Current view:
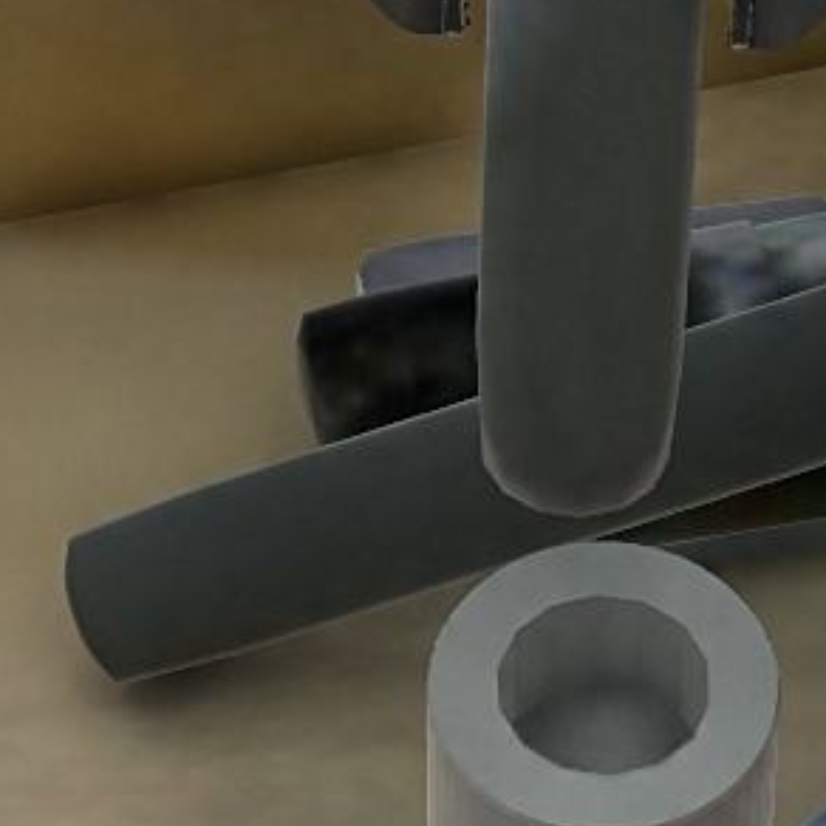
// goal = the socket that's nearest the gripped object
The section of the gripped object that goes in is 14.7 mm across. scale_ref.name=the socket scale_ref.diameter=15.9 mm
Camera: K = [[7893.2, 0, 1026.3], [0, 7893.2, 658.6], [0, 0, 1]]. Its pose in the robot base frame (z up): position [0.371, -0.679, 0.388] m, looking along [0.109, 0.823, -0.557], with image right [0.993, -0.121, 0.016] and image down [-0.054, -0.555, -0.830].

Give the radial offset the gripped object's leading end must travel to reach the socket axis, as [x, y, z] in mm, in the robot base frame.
[2.0, -6.0, -2.5]

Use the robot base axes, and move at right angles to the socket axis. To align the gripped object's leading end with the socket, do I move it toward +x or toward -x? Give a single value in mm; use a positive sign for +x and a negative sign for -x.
2.0

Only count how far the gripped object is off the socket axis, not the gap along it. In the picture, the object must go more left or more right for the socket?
More right

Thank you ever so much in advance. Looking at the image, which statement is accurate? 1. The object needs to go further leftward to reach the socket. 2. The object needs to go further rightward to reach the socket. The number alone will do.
2

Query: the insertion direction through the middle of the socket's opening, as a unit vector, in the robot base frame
[0.00, 0.38, -0.92]

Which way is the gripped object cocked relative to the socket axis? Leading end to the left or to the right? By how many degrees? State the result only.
left, 1°

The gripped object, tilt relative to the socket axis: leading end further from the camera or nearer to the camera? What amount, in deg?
nearer, 6°

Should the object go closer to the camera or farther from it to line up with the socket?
Closer

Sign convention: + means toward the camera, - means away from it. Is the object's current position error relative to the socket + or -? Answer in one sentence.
The error is -.
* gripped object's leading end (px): (573, 460)
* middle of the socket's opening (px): (604, 684)
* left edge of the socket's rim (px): (495, 681)
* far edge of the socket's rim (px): (606, 594)
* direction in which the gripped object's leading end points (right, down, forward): [-0.08, 0.64, 0.76]
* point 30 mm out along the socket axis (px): (611, 449)
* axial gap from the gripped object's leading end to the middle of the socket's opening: 19.6 mm
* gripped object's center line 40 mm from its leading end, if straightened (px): (581, 119)
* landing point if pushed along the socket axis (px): (570, 612)
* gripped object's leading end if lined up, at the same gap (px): (608, 533)
